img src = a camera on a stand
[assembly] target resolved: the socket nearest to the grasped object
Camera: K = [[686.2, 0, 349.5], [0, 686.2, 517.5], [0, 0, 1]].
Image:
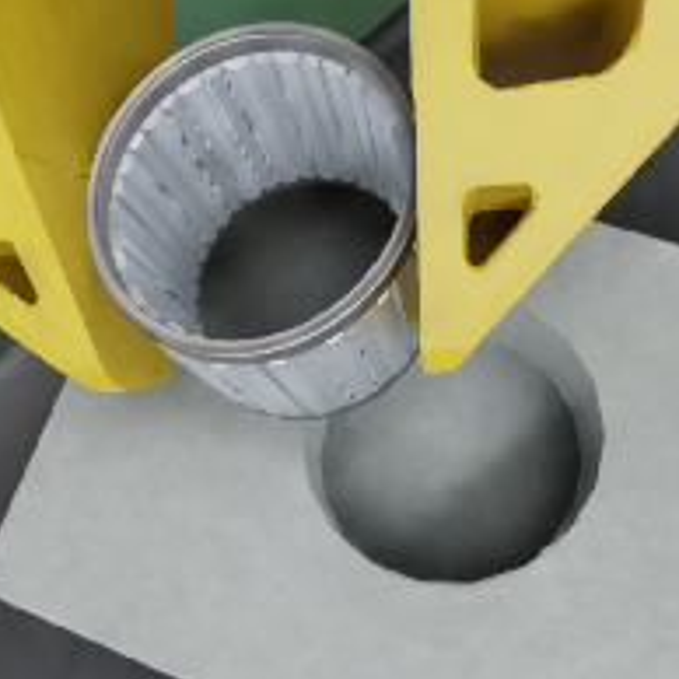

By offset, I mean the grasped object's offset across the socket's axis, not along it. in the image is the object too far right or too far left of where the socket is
too far left
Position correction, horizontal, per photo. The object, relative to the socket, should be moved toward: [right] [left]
Right
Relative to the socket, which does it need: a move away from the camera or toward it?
toward
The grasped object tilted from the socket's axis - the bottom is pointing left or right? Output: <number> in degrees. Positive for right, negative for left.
4
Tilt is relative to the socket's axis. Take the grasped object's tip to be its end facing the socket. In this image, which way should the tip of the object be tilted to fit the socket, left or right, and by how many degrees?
Left, 4 degrees
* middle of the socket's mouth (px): [448, 434]
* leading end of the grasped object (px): [309, 294]
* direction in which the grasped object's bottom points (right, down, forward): [0.20, 0.12, 0.97]
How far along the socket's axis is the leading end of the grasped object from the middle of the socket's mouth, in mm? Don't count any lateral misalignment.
Hard to tell when looking along the axis: about 2 to 13 mm. A side view would settle it.
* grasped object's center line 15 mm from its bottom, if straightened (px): [281, 226]
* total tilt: 4°
